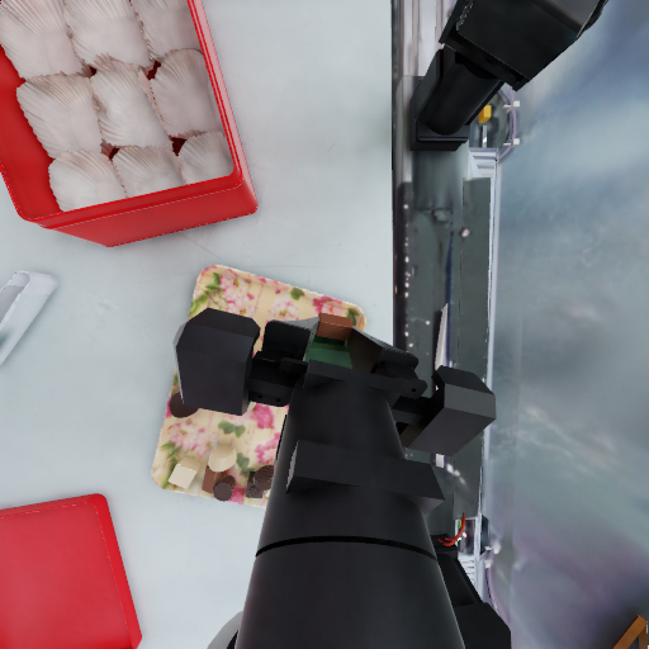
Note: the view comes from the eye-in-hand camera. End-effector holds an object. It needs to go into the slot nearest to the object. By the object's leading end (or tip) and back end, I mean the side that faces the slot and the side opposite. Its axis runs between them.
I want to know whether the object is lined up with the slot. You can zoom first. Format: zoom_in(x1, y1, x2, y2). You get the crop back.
zoom_in(260, 270, 390, 400)
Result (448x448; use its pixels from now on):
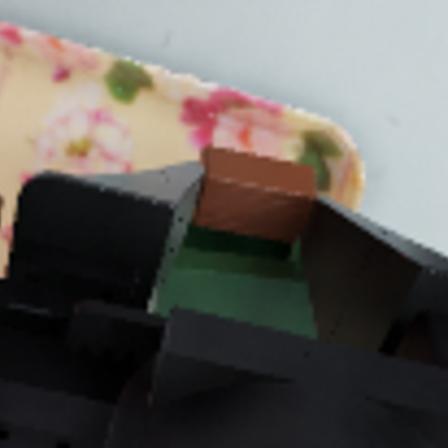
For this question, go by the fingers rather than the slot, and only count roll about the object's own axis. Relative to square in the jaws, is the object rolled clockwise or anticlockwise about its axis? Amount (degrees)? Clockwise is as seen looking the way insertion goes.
Anticlockwise, 6°
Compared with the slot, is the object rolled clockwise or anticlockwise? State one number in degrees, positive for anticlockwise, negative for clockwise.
4
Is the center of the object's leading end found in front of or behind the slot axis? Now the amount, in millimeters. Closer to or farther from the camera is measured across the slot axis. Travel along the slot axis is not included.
Hard to tell from this view: probably between 7 mm in front and 4 mm behind. A closer look or another angle would help.
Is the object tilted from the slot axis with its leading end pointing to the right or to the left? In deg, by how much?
Left, 8°
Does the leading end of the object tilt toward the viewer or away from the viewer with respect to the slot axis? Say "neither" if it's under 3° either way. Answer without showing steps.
Away
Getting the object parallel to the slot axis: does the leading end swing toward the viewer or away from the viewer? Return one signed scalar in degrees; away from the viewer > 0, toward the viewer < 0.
-9
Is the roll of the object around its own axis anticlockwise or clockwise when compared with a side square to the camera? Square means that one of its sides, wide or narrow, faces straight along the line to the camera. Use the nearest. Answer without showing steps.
Anticlockwise
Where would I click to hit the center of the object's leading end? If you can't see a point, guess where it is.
[242, 222]
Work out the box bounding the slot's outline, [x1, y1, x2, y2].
[182, 222, 295, 260]
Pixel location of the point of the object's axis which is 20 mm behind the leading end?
[261, 171]
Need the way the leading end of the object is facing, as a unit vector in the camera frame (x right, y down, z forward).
[-0.26, 0.77, 0.58]
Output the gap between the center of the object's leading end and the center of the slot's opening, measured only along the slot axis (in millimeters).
7 mm
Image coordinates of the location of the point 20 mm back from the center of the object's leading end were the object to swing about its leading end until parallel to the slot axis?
[252, 164]
